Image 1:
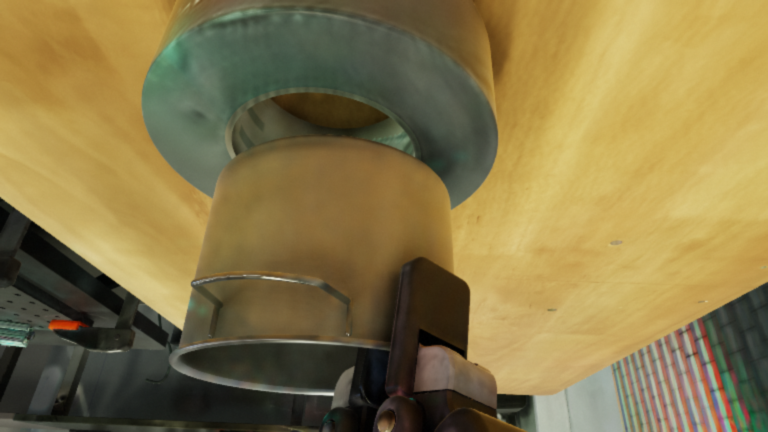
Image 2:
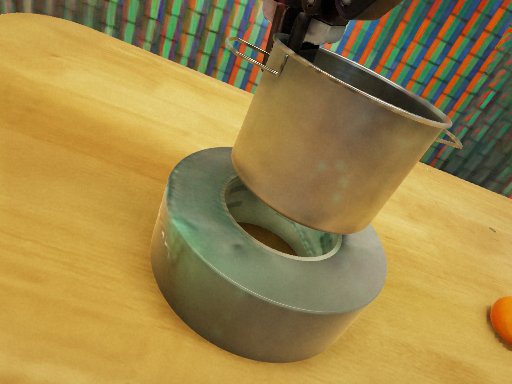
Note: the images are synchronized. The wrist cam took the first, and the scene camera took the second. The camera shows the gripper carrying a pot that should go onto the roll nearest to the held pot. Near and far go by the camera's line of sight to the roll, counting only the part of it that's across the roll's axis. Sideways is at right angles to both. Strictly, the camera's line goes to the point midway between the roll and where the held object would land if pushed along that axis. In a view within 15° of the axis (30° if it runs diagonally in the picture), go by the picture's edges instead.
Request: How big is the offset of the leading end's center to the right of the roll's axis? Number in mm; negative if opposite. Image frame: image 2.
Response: 1.6

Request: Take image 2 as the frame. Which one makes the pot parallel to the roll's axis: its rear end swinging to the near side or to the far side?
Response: near side

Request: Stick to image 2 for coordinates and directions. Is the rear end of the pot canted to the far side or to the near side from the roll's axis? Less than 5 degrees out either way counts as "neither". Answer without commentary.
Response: neither

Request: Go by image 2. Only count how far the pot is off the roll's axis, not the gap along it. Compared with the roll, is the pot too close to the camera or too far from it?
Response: Too far

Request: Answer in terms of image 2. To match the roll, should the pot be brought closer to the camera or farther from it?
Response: Closer

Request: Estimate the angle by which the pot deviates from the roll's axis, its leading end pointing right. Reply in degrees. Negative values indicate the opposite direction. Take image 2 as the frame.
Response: -1

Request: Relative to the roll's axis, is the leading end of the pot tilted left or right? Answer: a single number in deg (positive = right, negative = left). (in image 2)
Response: -1

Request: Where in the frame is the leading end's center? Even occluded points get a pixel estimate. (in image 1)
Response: (335, 199)

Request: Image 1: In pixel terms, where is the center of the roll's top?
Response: (324, 157)

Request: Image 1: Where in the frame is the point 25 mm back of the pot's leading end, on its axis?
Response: (331, 256)

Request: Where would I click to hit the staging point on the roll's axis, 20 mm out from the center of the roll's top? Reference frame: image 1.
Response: (319, 198)

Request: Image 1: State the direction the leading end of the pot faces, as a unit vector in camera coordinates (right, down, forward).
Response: [0.02, -0.88, 0.47]

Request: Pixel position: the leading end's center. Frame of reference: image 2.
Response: (300, 183)

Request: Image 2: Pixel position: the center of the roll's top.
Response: (282, 210)

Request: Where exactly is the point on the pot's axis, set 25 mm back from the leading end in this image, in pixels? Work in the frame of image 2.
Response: (320, 148)

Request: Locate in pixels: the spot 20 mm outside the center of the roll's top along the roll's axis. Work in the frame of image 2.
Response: (296, 184)

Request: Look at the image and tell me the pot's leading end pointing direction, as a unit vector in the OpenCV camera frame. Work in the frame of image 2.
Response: [-0.38, 0.78, 0.50]

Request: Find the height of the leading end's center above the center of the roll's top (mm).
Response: 18.2

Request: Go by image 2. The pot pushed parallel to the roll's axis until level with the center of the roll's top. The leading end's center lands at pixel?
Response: (288, 206)

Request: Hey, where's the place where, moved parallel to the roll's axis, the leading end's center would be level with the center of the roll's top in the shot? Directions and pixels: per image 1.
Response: (339, 162)
